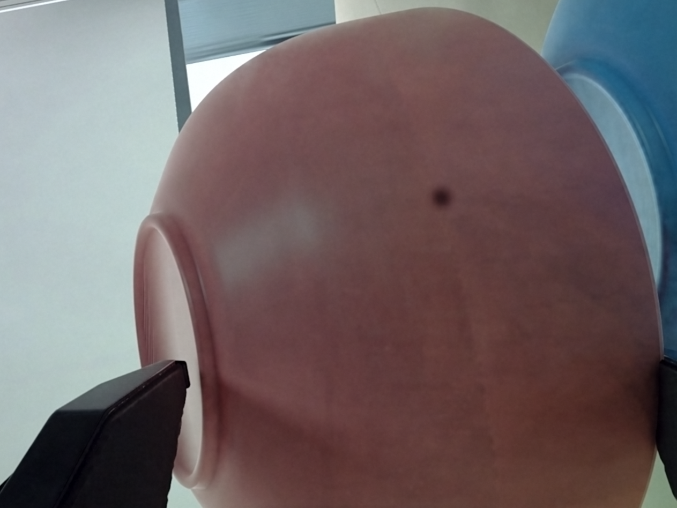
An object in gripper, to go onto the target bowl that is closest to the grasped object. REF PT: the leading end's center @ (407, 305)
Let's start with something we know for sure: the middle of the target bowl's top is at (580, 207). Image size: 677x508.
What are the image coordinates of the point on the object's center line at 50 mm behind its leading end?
(202, 342)

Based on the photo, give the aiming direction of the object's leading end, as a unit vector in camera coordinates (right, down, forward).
[0.88, -0.11, 0.47]

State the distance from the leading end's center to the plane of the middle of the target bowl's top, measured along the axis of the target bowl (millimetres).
31.2 mm

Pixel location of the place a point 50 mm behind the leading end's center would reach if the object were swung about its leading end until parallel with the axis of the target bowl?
(199, 352)

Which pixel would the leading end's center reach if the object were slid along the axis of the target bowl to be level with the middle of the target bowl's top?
(532, 278)

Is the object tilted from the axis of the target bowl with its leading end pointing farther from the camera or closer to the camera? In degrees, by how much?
Farther, 24°

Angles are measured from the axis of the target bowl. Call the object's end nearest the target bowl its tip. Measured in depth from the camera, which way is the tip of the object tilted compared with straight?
Away from the camera

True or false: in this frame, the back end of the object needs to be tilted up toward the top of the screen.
False

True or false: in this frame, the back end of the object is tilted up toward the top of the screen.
True

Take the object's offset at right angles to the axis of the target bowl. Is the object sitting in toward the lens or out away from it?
out

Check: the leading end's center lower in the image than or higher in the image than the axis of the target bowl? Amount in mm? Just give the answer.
Lower, 12.6 mm

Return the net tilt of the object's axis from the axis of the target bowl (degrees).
25°
